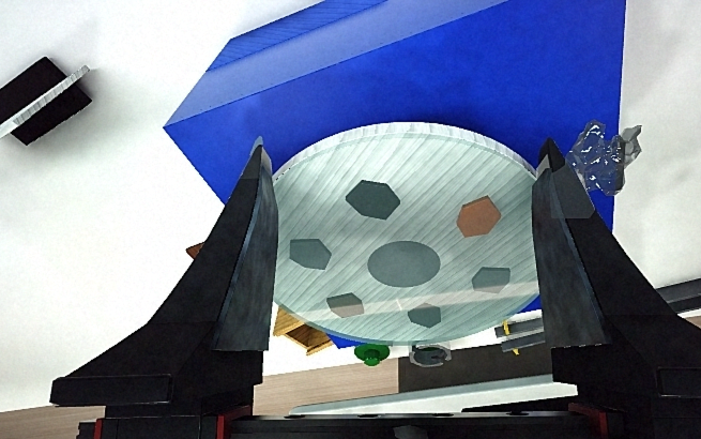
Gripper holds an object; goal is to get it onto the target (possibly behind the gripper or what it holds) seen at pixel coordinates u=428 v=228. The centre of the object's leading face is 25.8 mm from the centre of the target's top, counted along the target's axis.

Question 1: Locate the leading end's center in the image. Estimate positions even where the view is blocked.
(403, 254)

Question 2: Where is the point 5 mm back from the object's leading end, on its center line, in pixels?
(403, 263)

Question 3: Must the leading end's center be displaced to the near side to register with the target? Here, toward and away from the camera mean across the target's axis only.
no

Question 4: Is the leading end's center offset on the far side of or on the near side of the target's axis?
near side

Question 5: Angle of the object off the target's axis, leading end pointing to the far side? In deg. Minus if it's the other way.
-3

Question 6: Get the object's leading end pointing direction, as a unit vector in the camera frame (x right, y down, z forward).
[0.00, -0.76, 0.66]

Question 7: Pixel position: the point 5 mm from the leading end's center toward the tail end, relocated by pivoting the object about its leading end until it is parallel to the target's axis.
(403, 263)

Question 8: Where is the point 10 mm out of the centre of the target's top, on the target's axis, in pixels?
(429, 242)

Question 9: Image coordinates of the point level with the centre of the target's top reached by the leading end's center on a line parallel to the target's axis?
(401, 215)
